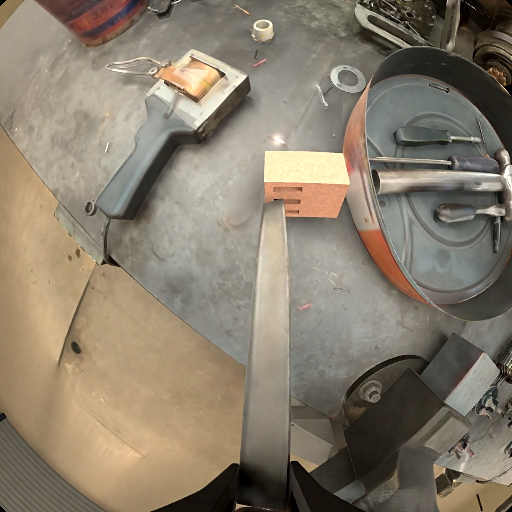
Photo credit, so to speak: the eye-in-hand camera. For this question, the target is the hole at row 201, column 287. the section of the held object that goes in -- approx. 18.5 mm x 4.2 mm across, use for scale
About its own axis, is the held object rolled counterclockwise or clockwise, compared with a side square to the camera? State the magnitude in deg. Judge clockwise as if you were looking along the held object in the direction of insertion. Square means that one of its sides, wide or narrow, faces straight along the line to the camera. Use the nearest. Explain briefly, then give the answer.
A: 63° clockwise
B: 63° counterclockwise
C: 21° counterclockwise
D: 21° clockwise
Across its leading end, its midline runs from (263, 205) to (283, 199)
Square to the camera, that would run from (262, 202) to (284, 202)
So it's rolled about 21° counterclockwise
Answer: C

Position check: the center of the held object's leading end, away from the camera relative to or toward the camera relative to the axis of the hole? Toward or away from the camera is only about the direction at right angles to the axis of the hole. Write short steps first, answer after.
Leading end at (273, 202), hole at (287, 201)
Gap along the axis ≈ 2.5 mm
Pushed straight in, it lands at (273, 200)
Its miss has a component of 1.7 px toward the camera
Scale that way ≈ 0.74 px/mm
Offset = 1.7 / 0.74 = 2.3 mm
Answer: Toward

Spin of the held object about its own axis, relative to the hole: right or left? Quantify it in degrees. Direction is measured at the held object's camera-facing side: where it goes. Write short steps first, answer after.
Across its leading end, its midline runs from (263, 205) to (283, 199)
Matched to the hole, that would run from (262, 202) to (284, 202)
So it's rolled about 20° left
Answer: 20° left

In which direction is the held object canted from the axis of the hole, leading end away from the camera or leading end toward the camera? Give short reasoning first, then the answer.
If it were straight, the held object would be seen about 55° from end-on
It's seen about 39° from end-on
Its back end leans 55 - 39 = 16° toward the camera, so its leading end points away from the camera
Answer: Away
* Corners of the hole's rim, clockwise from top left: (273, 199), (300, 199), (300, 204), (273, 204)
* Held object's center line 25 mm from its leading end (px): (273, 225)
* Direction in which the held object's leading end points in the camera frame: [0.06, -0.78, 0.62]
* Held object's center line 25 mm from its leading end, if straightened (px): (273, 230)
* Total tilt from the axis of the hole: 15°
